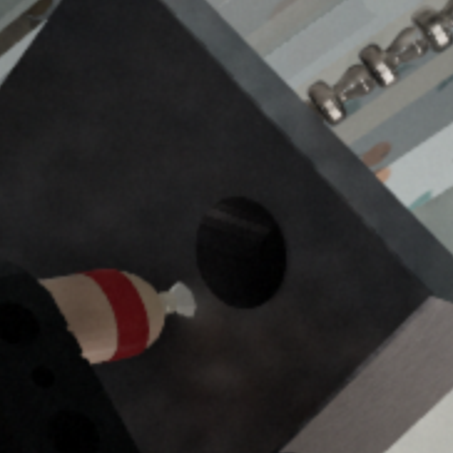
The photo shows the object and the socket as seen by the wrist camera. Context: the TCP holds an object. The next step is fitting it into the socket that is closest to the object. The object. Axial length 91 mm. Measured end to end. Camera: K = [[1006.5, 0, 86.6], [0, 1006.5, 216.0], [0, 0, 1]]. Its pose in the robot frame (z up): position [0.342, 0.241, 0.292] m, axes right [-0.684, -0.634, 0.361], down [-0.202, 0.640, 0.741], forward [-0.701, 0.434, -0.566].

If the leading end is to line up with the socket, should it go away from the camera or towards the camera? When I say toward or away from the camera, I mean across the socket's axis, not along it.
towards
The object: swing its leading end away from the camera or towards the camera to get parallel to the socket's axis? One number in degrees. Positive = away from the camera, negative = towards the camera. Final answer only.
9
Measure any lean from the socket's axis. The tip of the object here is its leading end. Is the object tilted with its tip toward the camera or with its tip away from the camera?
It's tilted 9° with its tip toward the camera.
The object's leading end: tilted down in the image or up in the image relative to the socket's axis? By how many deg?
up, 19 degrees
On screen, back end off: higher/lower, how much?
Lower, 19°
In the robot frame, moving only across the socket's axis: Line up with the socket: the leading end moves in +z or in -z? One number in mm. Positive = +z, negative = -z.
-0.3
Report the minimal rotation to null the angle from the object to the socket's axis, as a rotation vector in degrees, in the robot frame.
[0, 5, -20]
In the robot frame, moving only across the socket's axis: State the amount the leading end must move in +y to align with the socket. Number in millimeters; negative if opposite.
-12.2
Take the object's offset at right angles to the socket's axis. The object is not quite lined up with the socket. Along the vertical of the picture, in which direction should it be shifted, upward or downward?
Upward
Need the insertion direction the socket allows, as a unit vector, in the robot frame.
[-1.00, 0.00, 0.00]
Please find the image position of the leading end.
(184, 299)
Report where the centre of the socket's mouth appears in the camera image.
(239, 251)
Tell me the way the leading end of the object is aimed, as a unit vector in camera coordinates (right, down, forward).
[0.82, -0.09, 0.56]
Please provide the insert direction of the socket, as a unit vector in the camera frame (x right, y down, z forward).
[0.68, 0.20, 0.70]
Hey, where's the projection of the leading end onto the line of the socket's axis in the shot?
(235, 250)
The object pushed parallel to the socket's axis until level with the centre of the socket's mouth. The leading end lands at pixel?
(187, 300)
